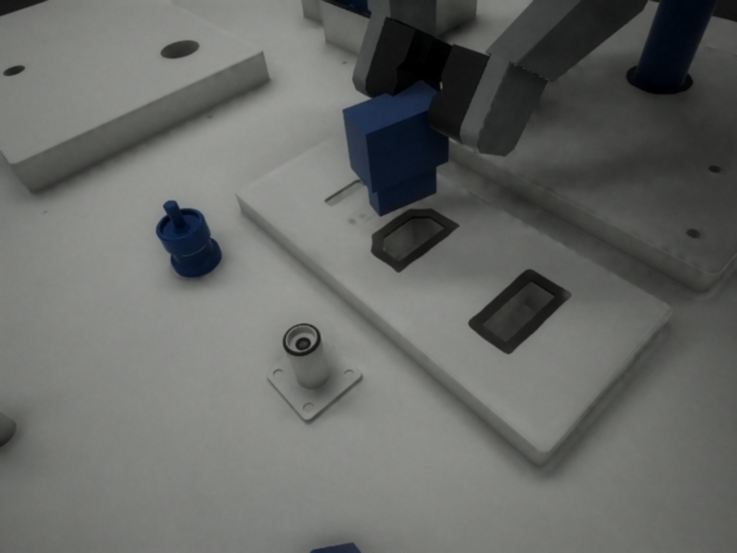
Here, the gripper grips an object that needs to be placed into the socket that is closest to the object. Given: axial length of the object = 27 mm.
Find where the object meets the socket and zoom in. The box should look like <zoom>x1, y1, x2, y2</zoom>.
<zoom>300, 20, 560, 280</zoom>
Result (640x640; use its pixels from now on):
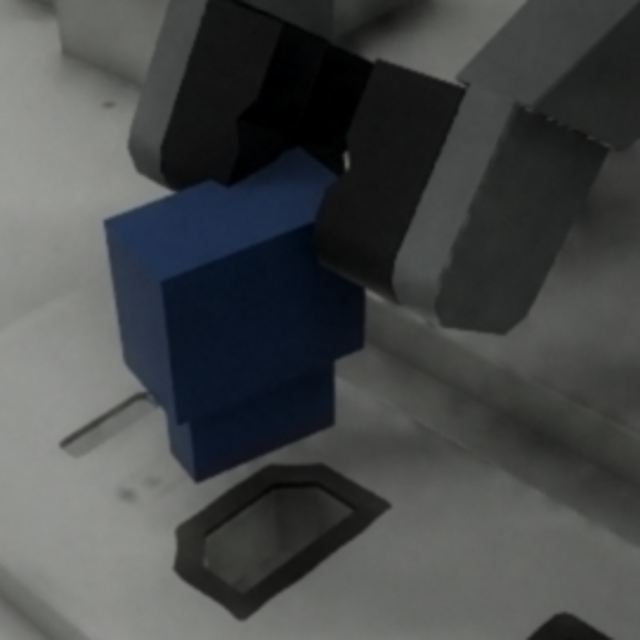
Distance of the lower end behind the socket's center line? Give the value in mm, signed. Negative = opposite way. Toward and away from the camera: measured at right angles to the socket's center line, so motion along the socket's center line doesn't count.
4
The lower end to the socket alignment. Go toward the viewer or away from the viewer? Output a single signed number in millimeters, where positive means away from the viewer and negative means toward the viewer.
-4
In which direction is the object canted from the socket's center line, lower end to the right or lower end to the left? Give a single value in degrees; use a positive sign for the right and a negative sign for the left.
1
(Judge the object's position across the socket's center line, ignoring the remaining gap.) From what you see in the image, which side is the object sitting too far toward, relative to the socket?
The left
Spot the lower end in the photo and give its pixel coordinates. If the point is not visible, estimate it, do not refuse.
(248, 434)
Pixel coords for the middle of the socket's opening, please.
(270, 528)
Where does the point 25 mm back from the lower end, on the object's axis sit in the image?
(234, 227)
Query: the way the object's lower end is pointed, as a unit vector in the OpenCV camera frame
[0.10, 0.64, 0.76]
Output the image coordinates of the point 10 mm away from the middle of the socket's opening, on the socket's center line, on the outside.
(268, 462)
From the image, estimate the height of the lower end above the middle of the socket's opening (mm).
11 mm
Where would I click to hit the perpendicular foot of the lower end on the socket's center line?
(268, 454)
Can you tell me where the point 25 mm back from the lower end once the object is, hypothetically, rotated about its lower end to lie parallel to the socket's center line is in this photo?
(239, 227)
